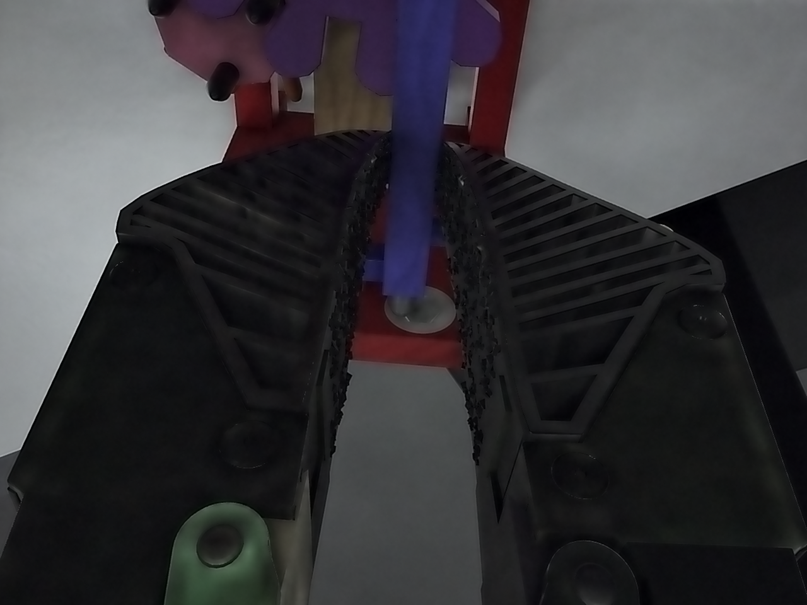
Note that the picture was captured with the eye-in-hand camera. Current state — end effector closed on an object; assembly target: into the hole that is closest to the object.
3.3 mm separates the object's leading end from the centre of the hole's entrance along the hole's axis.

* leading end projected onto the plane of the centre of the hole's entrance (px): [400, 322]
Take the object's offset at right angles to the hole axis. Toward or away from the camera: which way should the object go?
Away from the camera
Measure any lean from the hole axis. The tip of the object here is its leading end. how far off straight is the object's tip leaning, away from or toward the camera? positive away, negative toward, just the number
+5°
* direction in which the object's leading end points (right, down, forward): [-0.06, 0.68, 0.73]
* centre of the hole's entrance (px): [420, 309]
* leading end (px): [401, 310]
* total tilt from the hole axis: 5 degrees
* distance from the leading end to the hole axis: 5.8 mm
